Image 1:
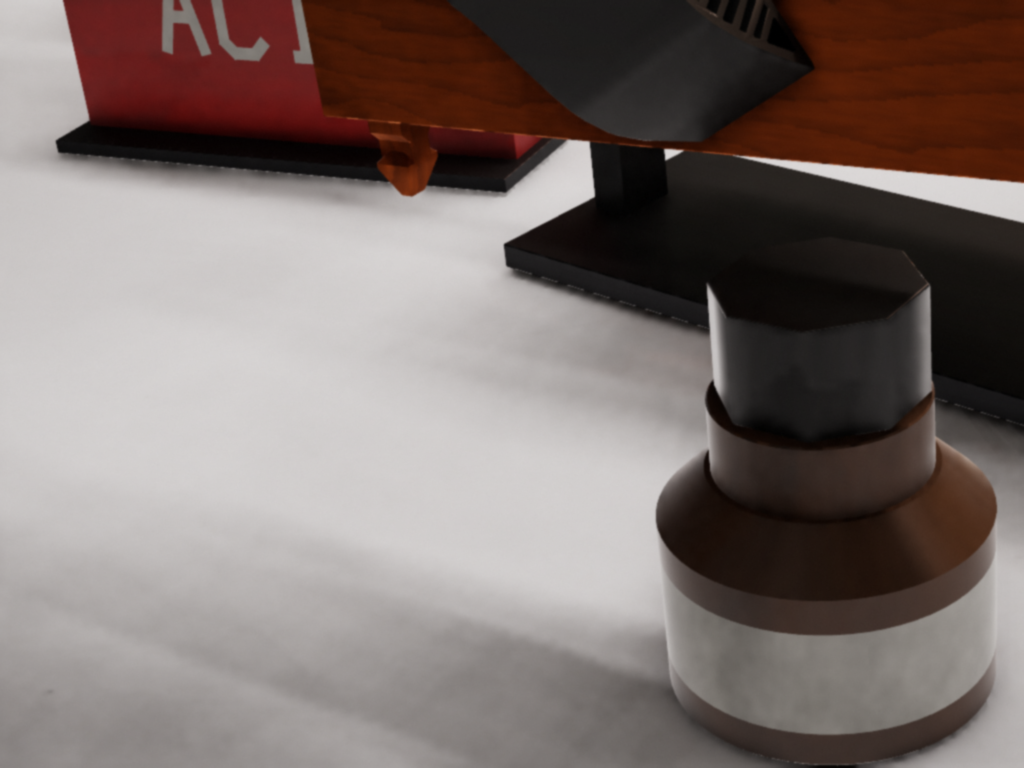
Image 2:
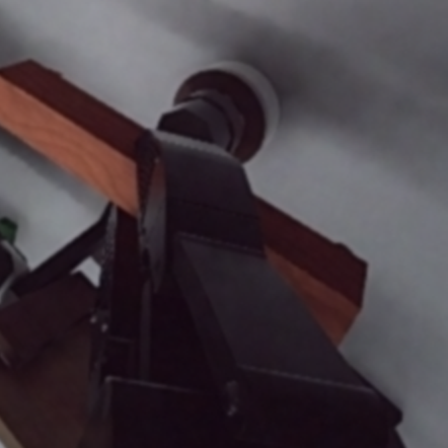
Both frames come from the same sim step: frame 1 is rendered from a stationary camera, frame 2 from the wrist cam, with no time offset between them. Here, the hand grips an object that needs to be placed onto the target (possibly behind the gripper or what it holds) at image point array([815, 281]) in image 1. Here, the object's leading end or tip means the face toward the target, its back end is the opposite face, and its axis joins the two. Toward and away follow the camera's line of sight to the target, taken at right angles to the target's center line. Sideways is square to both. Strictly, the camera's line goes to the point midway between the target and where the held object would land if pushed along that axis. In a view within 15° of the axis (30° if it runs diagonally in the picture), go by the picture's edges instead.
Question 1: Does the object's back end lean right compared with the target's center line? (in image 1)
No
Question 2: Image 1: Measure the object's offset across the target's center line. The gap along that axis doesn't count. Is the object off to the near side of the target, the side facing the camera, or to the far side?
far
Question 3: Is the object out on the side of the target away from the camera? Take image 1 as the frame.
Yes
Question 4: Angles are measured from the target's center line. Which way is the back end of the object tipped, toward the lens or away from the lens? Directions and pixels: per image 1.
Away from the lens
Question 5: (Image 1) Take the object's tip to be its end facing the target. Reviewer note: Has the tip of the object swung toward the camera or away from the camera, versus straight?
The tip has swung 2° toward the camera.
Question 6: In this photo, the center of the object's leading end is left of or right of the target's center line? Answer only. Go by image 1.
Left
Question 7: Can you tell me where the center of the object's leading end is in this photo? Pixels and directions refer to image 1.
(786, 239)
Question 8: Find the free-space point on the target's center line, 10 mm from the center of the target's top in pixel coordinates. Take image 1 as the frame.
(812, 218)
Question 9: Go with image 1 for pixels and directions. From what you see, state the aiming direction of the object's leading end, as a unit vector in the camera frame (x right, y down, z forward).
[0.15, 0.89, 0.42]
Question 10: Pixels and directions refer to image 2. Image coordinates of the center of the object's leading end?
(185, 152)
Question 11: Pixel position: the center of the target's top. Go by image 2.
(183, 142)
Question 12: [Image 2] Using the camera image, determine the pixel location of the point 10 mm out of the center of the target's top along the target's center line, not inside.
(173, 150)
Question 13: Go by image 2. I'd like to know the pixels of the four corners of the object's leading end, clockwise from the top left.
(59, 70), (348, 244), (343, 254), (56, 78)
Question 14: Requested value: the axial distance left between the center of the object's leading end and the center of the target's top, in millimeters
6 mm
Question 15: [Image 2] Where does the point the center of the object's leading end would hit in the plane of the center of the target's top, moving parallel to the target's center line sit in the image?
(191, 147)
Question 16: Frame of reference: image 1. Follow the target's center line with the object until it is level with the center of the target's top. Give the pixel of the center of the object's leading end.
(788, 277)
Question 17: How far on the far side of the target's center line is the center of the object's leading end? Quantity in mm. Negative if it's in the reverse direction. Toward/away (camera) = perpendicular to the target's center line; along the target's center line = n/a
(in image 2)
-2
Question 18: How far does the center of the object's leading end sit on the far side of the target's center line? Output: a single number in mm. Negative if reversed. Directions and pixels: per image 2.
-2
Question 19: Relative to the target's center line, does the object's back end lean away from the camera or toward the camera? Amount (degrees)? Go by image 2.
Toward, 1 degree
